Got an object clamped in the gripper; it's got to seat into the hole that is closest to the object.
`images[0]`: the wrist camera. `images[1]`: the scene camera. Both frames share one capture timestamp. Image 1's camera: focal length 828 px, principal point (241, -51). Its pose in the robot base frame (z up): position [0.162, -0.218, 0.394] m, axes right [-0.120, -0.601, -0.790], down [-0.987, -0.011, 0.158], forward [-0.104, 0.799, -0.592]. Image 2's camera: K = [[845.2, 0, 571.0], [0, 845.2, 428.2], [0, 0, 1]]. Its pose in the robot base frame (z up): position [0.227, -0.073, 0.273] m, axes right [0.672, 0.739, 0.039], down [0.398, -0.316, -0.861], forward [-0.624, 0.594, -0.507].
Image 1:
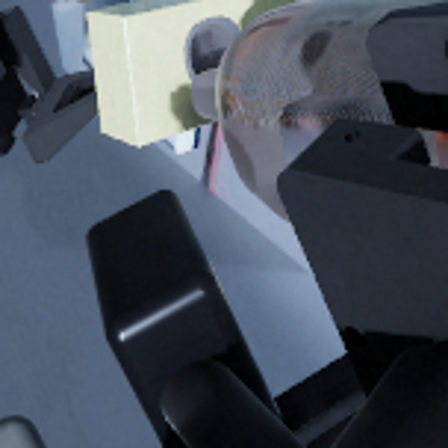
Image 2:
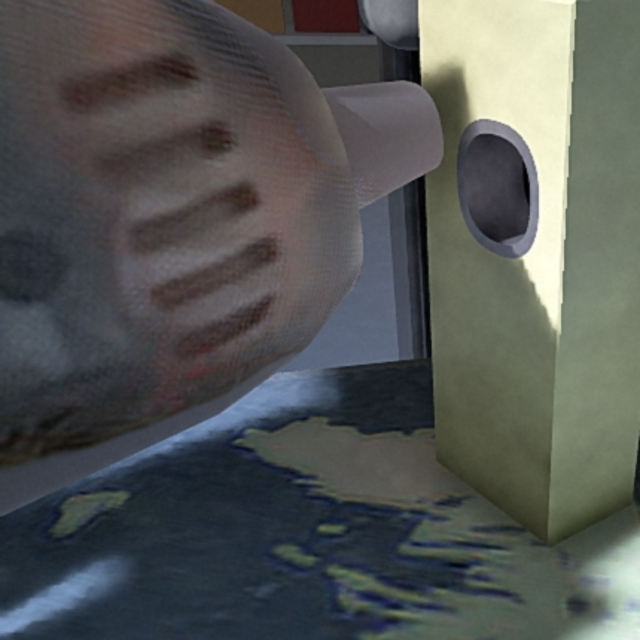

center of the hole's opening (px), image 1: (214, 52)
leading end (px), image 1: (209, 93)
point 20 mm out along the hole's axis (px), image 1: (247, 58)
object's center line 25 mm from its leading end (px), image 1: (259, 96)
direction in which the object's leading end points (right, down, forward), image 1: [-0.68, 0.09, 0.73]
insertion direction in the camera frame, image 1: [-0.60, -0.01, 0.80]
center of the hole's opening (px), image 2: (496, 190)
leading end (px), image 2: (415, 125)
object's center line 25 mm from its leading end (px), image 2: (300, 161)
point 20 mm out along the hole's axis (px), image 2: (409, 206)
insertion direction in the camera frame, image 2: [0.74, -0.32, 0.59]
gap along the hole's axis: 11.0 mm
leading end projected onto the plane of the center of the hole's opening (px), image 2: (462, 120)
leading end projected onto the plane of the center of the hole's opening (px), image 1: (192, 88)
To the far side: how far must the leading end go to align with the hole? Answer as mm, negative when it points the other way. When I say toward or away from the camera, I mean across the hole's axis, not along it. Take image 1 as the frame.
6.0
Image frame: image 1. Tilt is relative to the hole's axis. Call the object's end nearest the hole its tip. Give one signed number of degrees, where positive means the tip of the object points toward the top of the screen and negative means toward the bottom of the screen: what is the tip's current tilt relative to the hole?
-7.0
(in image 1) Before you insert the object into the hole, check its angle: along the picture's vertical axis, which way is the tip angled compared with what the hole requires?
Down
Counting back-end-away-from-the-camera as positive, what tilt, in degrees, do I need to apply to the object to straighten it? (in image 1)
-4.4 degrees
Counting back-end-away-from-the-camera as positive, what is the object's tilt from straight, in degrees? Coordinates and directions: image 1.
4.4 degrees
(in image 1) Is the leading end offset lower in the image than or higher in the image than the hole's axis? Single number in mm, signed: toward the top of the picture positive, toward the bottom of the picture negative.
-14.3
